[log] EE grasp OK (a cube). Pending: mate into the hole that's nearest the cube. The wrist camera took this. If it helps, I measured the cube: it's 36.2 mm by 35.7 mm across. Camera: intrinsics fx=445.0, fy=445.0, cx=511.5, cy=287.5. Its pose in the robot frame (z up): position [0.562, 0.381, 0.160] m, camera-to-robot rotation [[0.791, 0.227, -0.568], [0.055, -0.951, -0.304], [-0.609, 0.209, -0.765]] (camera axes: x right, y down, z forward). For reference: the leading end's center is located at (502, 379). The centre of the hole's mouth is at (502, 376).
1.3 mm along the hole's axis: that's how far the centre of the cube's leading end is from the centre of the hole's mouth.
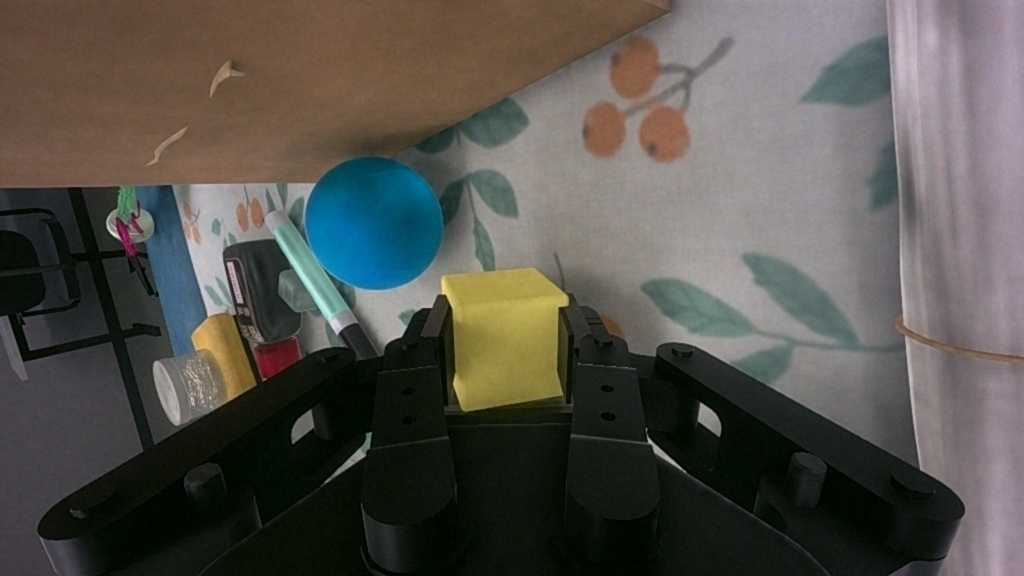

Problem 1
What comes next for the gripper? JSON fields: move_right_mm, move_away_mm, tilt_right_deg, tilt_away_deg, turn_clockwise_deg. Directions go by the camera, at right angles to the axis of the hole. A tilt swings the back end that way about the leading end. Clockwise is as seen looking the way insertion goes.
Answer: {"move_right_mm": -0.1, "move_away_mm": 4.6, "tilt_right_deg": 0, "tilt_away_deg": 2, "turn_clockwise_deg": 12}
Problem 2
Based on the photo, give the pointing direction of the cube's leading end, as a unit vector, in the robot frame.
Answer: [0.05, -1.00, -0.04]
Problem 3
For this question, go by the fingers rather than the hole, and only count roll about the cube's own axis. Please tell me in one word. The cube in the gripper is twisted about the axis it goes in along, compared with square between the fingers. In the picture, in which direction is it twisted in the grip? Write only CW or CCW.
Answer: CCW
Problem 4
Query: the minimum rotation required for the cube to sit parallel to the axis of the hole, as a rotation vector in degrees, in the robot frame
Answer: [-2, 0, 1]
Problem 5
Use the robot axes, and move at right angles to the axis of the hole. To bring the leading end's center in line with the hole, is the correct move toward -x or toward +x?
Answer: -x
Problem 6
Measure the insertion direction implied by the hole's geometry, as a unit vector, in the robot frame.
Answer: [0.07, -1.00, 0.00]
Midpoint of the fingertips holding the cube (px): (505, 326)
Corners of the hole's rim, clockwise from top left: (452, 357), (545, 354), (563, 400), (446, 405)
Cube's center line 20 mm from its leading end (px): (501, 327)
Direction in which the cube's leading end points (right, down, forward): [0.01, 0.95, 0.30]
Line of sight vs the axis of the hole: 64 deg
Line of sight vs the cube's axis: 61 deg
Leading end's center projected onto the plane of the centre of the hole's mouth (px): (502, 382)
